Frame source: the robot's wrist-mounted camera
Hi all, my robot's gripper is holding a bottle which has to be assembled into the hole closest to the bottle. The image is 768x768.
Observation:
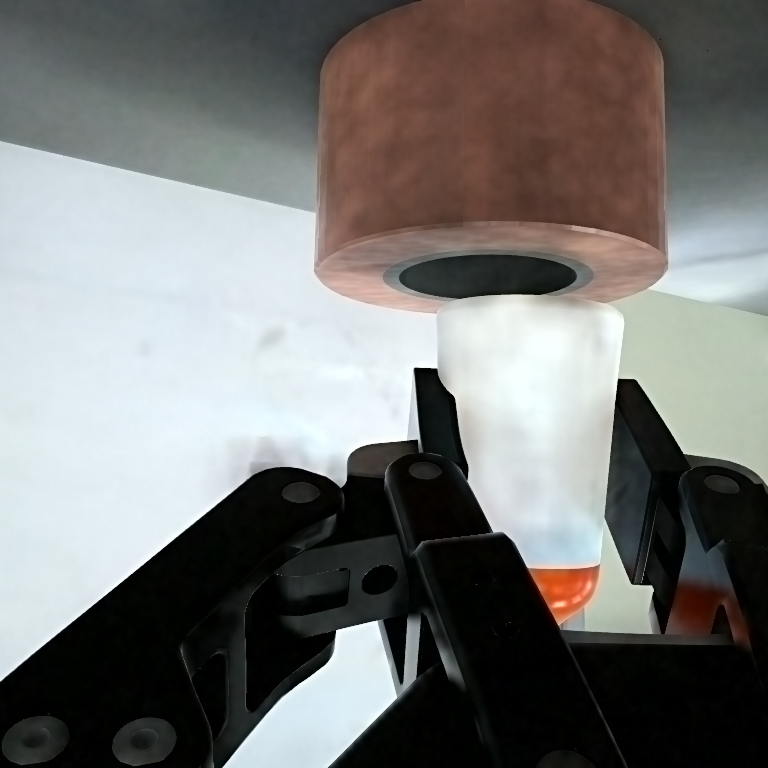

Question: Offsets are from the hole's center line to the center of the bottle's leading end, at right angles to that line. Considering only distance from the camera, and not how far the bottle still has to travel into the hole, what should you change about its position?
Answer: Move it farther from the camera
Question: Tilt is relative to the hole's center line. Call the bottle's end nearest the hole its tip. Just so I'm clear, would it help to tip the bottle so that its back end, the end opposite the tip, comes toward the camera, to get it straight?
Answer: Yes
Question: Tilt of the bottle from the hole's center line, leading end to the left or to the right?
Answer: right
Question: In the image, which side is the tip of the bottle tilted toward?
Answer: Right
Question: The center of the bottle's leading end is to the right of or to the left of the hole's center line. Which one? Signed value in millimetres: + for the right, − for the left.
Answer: +8.1
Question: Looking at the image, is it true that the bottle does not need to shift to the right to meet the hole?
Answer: Yes
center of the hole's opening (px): (486, 279)
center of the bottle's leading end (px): (528, 308)
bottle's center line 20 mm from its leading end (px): (524, 414)
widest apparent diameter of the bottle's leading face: 185 px
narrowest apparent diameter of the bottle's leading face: 29 px
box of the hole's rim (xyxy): [399, 254, 576, 299]
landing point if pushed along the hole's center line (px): (528, 266)
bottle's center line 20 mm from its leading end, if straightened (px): (529, 414)
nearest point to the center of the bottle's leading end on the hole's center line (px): (486, 318)
